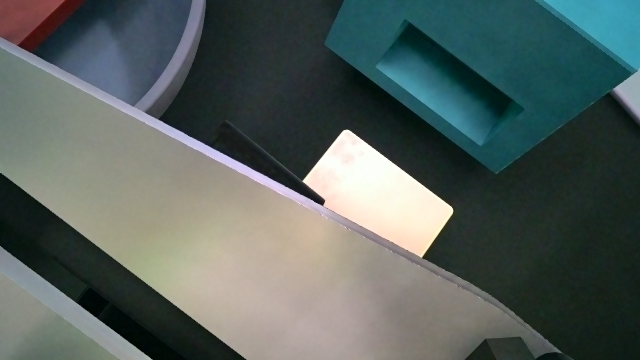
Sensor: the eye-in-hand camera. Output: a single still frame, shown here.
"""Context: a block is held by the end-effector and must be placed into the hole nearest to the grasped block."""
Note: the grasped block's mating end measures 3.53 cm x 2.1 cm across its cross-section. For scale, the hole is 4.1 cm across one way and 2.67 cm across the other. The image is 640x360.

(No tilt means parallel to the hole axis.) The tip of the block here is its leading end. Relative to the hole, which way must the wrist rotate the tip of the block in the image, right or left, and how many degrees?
Left, 2 degrees

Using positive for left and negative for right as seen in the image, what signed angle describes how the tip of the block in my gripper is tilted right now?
-2°

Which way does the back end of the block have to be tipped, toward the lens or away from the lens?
Toward the lens

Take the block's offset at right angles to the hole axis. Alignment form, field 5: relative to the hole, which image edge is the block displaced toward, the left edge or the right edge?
Right edge
